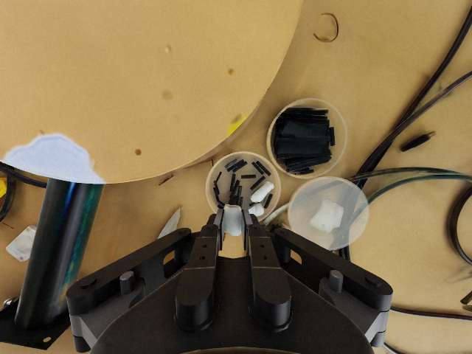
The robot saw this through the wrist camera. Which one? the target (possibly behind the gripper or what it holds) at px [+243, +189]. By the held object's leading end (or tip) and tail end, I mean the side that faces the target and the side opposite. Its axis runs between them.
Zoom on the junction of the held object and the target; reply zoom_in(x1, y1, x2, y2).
zoom_in(150, 120, 310, 280)
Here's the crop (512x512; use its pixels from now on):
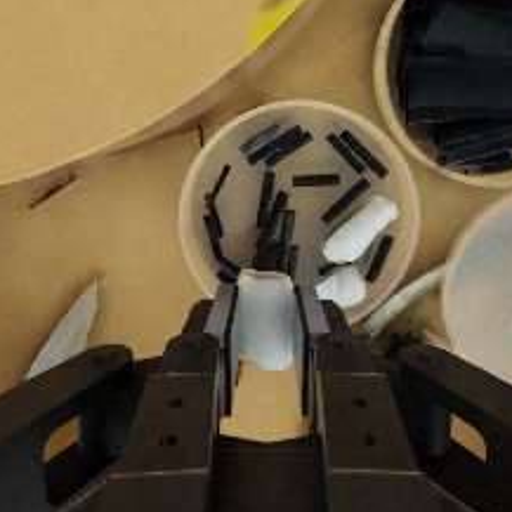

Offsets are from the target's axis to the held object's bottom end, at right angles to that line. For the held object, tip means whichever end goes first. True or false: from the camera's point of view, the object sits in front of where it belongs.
False

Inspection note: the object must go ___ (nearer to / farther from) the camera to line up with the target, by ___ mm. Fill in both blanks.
Nearer to, 22.3 mm

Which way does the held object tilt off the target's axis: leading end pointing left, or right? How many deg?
0°

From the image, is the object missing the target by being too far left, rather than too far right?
Yes
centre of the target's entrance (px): [299, 222]
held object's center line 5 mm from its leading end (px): [265, 321]
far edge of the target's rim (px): [311, 331]
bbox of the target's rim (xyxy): [182, 104, 415, 332]
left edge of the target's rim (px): [183, 235]
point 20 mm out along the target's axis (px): [303, 236]
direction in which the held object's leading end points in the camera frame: [-0.02, -0.15, 0.99]
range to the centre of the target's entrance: 18.0 cm

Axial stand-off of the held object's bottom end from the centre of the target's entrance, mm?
Unclear from nearly end-on: about 12 to 31 mm. A look from the side would help.
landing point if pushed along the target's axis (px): [265, 283]
